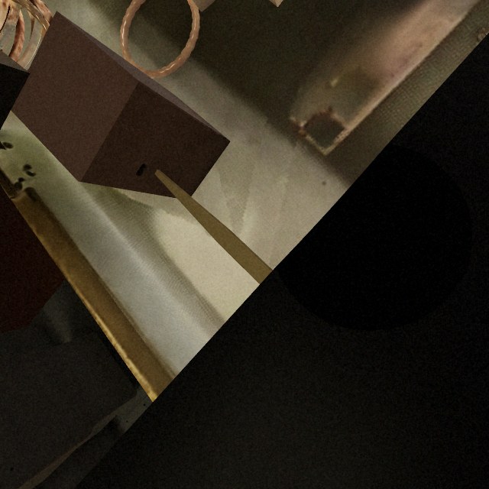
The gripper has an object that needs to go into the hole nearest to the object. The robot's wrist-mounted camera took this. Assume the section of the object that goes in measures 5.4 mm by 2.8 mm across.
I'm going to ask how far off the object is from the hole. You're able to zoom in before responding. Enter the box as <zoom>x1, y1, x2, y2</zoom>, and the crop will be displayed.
<zoom>100, 120, 200, 220</zoom>
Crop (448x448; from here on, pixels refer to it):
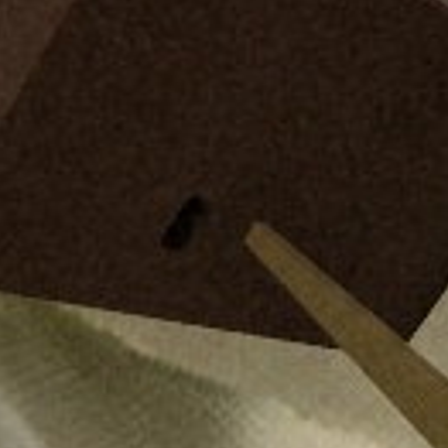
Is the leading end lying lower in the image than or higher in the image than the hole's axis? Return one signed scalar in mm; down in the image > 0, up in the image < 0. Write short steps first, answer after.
Leading end at (255, 232), hole at (186, 223)
Gap along the axis ≈ 8.4 mm
Pushed straight in, it lands at (200, 181)
Its miss has a component of 40.8 px up in the image
Scale that way ≈ 10.1 px/mm
Offset = 40.8 / 10.1 = 4.0 mm
Final answer: -4.0
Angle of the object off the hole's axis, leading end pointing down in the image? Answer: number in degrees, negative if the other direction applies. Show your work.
Leading end at (255, 232)
20 mm back along its center line: (392, 365)
If it were straight, that would be at (392, 362)
The difference has a component of 1.8 px down in the image
At about 10.72 px/mm, that's 1.8 / 10.72 = 0.2 mm
Its back end leans asin(0.2 / 20) = 1° that way, so its leading end points up in the image
Final answer: -1
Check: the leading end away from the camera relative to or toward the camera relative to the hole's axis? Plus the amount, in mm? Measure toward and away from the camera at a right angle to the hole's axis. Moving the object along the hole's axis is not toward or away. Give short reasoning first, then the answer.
Leading end at (255, 232), hole at (186, 223)
Gap along the axis ≈ 8.4 mm
Pushed straight in, it lands at (200, 181)
Its miss has a component of 19.8 px toward the camera
Scale that way ≈ 6.43 px/mm
Offset = 19.8 / 6.43 = 3.1 mm
Final answer: toward, 3.1 mm
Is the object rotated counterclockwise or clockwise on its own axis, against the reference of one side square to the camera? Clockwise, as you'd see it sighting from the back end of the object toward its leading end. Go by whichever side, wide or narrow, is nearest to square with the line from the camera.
counterclockwise
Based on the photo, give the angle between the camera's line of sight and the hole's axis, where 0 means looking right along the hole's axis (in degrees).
54°
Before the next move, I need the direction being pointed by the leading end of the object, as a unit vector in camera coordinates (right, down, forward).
[-0.71, -0.67, 0.23]
